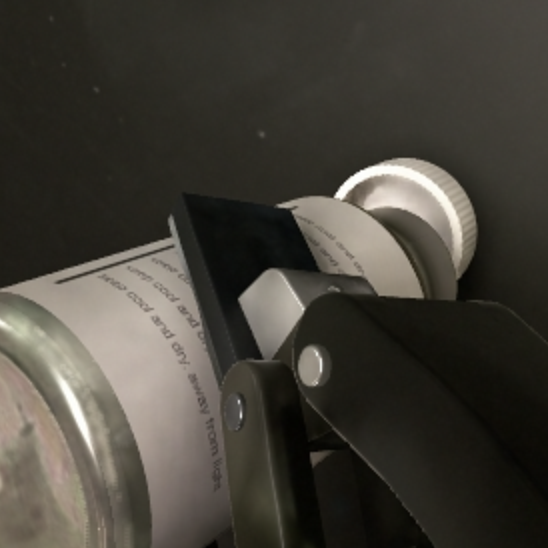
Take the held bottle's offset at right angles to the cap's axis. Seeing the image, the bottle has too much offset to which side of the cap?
The right
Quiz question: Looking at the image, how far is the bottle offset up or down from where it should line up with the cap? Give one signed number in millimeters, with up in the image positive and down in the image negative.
-5 mm
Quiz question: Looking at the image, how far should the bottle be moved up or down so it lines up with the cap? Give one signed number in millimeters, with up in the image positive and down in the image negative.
+5 mm
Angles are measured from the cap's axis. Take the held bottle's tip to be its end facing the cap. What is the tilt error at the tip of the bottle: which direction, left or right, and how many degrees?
Right, 10°
